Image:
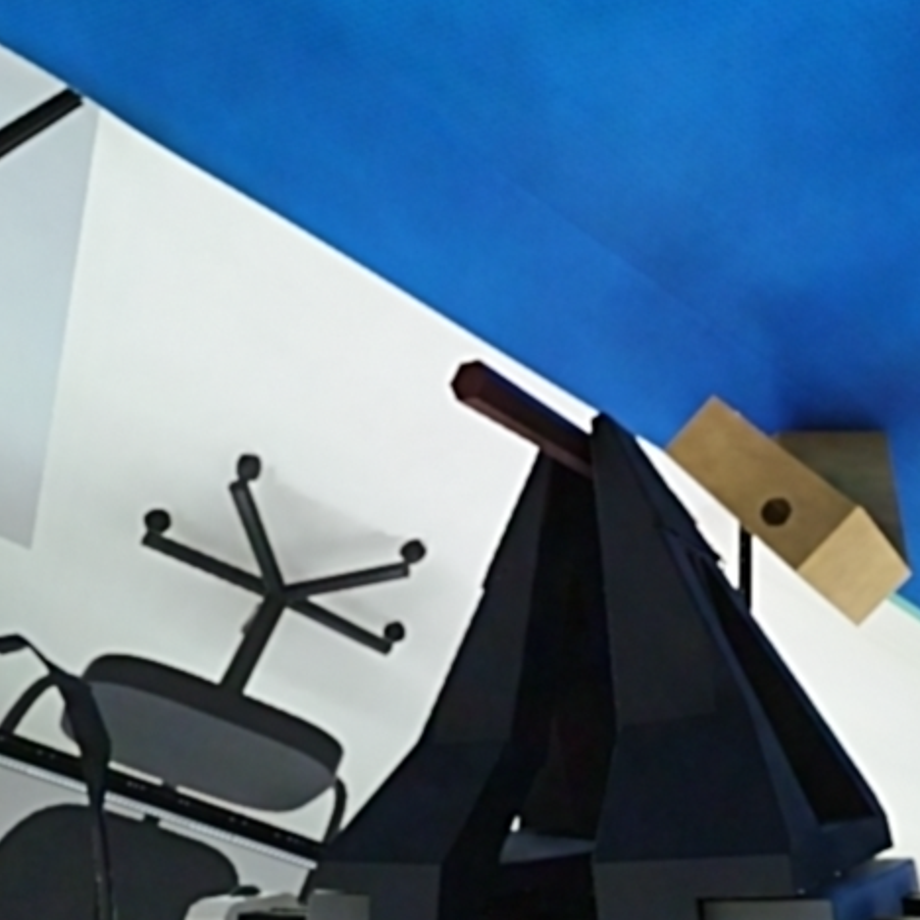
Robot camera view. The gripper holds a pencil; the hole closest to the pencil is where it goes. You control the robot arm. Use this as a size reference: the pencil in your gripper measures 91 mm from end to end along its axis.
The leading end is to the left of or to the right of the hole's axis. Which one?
Left
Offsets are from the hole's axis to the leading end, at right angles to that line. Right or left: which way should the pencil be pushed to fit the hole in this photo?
It should be pushed to the right.
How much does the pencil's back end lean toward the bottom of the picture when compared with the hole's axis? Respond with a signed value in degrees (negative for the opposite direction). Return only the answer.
7.4
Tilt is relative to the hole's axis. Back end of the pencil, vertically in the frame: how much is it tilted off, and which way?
7.4°, down
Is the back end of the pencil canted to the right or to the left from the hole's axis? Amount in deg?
Right, 3.0°
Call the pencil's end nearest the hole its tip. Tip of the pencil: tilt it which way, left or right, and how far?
3.0° to the right
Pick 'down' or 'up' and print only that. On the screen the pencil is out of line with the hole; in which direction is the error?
down
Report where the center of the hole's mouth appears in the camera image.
(776, 511)
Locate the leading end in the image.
(698, 522)
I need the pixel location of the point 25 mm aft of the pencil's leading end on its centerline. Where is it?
(655, 496)
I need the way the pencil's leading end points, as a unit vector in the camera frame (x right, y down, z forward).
[0.50, 0.27, 0.82]
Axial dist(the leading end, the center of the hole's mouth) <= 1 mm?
No
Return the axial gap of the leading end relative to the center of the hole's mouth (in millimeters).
12 mm
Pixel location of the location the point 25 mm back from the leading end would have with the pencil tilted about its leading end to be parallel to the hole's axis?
(649, 484)
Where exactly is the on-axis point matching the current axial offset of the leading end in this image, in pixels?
(757, 493)
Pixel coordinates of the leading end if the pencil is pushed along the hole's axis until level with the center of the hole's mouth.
(718, 539)
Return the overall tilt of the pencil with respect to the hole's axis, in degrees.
7.9°
